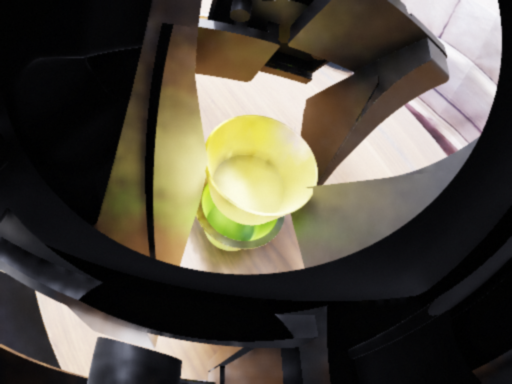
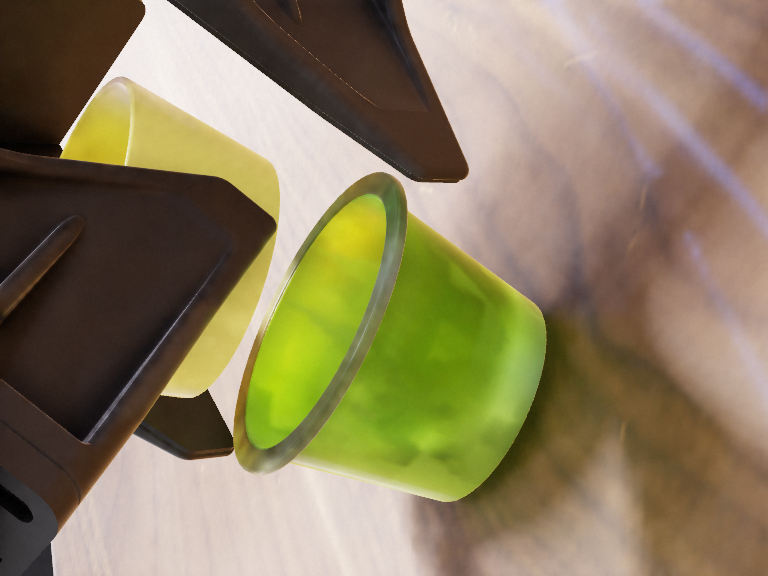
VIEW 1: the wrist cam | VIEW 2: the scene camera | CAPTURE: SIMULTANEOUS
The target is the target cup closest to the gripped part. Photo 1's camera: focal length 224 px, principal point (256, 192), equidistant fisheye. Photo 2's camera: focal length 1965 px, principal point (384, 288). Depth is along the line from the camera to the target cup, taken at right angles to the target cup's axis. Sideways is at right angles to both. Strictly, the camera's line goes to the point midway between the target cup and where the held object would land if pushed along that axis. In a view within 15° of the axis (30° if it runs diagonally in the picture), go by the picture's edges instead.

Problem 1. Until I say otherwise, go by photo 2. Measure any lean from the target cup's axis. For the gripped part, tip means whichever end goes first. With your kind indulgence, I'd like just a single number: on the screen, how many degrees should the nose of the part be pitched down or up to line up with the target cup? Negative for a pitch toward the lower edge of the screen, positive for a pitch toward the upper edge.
-6°
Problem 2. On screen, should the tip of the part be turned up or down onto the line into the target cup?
down
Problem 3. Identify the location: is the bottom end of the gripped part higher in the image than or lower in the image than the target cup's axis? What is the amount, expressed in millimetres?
0.1 mm higher
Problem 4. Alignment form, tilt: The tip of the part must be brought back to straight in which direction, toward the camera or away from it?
The tip must be brought back 3° toward the camera.
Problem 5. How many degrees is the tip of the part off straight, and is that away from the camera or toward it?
3°, away from the camera
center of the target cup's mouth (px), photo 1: (241, 202)
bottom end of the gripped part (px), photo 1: (249, 186)
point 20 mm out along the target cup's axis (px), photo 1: (251, 184)
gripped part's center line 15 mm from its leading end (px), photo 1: (256, 173)
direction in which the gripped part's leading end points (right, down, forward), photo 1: [-0.26, 0.42, 0.87]
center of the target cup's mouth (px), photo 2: (312, 319)
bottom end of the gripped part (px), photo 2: (224, 277)
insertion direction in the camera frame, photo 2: [0.85, 0.41, 0.32]
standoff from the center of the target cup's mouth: 17.0 mm
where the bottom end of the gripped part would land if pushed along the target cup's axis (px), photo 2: (311, 318)
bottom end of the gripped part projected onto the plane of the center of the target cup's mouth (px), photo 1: (241, 202)
